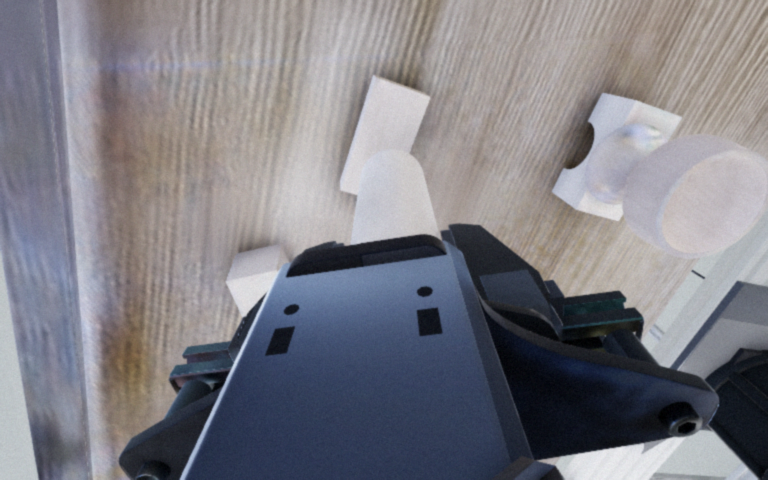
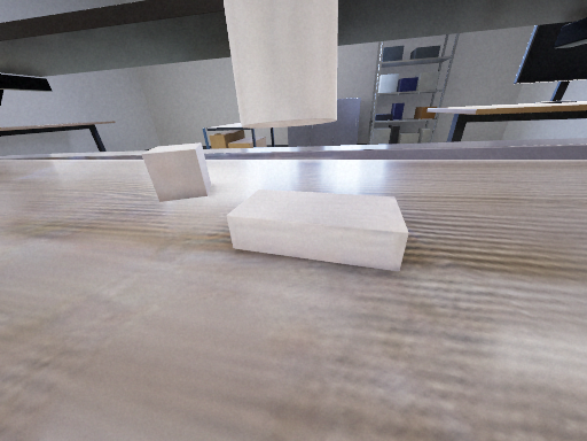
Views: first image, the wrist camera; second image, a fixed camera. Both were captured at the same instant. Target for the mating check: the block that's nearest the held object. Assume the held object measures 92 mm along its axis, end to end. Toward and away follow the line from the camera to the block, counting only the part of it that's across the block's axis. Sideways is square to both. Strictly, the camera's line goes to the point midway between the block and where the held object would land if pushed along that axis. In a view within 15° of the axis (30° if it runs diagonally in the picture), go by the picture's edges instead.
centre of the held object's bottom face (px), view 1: (392, 180)
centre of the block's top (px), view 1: (383, 145)
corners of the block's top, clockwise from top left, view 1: (375, 77), (431, 97), (390, 205), (339, 190)
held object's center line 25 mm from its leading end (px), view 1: (393, 201)
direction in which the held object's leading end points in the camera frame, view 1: [0.00, -0.48, 0.88]
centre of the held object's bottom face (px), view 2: (288, 124)
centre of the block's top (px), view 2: (315, 205)
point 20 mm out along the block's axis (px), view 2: (315, 151)
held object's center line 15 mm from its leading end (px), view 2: (285, 67)
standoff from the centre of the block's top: 28.9 mm
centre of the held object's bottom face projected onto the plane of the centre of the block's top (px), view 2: (292, 207)
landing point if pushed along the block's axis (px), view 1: (385, 162)

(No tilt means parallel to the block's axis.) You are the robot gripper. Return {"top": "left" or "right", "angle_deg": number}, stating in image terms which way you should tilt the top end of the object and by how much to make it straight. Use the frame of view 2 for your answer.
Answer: {"top": "right", "angle_deg": 2}

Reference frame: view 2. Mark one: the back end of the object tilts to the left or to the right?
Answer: left

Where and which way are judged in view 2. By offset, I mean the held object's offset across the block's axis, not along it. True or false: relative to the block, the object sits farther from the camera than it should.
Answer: False

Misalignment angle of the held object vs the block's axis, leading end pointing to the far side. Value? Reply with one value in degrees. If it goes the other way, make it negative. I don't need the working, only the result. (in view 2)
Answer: -6

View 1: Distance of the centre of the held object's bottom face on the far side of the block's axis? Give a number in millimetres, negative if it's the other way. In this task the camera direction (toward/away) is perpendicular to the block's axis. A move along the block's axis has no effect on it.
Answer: +8.3
